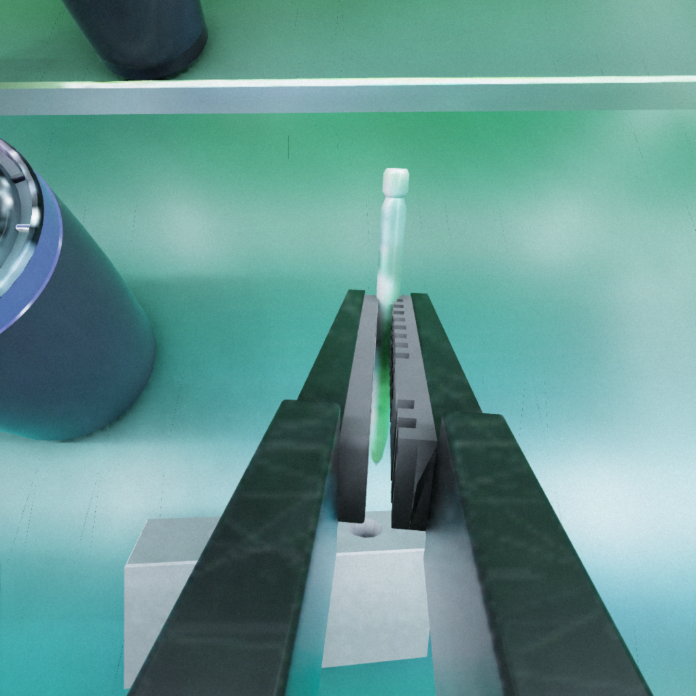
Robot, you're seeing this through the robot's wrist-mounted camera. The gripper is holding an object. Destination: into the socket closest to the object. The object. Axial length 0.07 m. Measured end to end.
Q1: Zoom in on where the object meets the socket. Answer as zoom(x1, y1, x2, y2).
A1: zoom(270, 340, 540, 610)
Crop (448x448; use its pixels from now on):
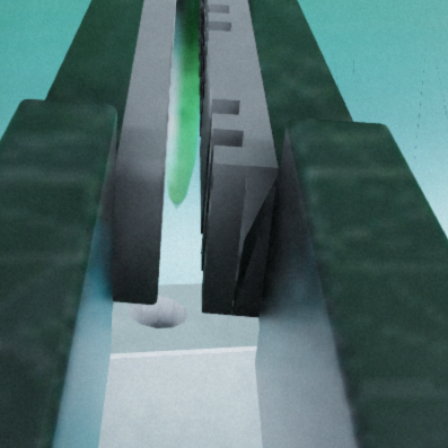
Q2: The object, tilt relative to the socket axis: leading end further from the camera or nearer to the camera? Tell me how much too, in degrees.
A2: further, 18 deg
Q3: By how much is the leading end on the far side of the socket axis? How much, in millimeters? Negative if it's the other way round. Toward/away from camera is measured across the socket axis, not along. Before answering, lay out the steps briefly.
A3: Leading end at [176, 209], socket at [157, 311]
Gap along the axis ≈ 16.9 mm
Pushed straight in, it lands at [167, 313]
Its miss has a component of 0.8 px nearer to the camera
Scale that way ≈ 3.41 px/mm
Offset = 0.8 / 3.41 = 0.2 mm
Answer: -0.2
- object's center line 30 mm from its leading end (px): [188, 34]
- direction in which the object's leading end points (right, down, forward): [-0.03, 0.90, 0.43]
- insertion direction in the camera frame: [-0.07, 0.99, 0.13]
